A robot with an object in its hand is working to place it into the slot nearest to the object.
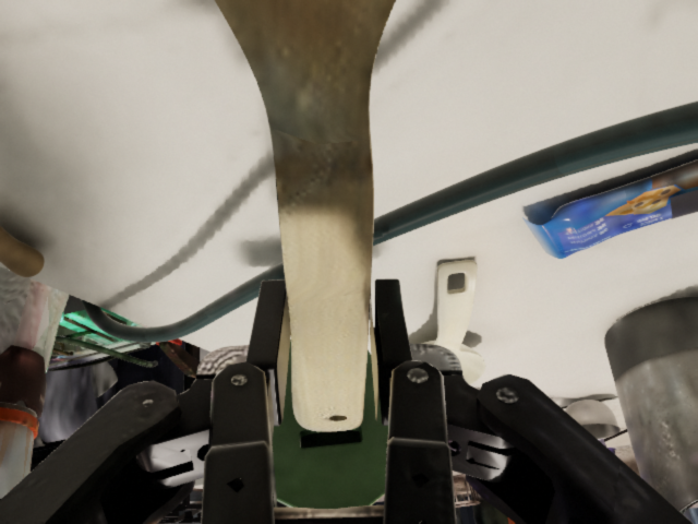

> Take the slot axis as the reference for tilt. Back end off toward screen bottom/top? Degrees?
Toward screen top, 6.7°
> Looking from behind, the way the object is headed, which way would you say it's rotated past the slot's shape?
Clockwise.
